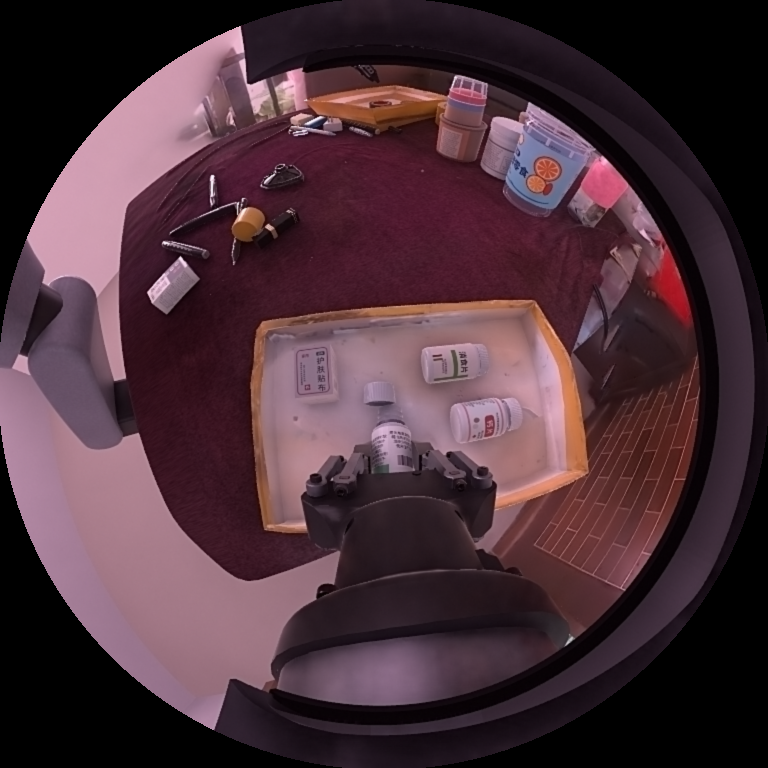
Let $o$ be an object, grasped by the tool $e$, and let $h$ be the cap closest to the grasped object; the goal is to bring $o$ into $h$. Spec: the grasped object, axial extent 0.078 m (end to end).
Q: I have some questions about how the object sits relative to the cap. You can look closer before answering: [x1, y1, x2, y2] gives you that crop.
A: [340, 370, 450, 480]
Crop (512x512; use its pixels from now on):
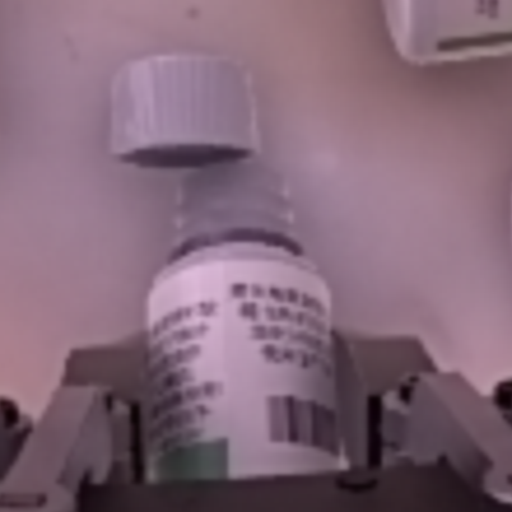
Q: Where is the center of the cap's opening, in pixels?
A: (184, 156)
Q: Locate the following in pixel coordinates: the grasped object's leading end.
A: (232, 190)
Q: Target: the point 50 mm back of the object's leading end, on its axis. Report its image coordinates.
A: (244, 432)
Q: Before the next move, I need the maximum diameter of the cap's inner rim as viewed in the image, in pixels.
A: 134 px
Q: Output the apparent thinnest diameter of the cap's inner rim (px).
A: 22 px
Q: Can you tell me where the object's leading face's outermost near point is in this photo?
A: (232, 160)
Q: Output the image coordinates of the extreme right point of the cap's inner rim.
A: (252, 154)
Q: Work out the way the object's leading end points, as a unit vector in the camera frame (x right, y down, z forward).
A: [-0.03, -0.79, 0.61]
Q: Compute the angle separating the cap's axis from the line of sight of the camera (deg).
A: 80 deg
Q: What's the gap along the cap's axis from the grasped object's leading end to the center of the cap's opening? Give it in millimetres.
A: 6.1 mm
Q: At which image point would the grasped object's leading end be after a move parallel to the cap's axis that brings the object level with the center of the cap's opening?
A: (231, 159)
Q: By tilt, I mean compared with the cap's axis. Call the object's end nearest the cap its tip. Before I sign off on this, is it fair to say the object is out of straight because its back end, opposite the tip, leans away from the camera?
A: No
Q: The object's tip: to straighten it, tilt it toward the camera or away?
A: Toward, by 24°.
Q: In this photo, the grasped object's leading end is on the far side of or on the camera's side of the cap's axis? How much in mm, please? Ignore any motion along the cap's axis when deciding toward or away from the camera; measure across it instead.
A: Can't tell exactly from this view: probably between 1.0 mm to the camera's side and 21.0 mm to the far side. A closer look or another angle would help.
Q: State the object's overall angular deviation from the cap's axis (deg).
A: 24 deg
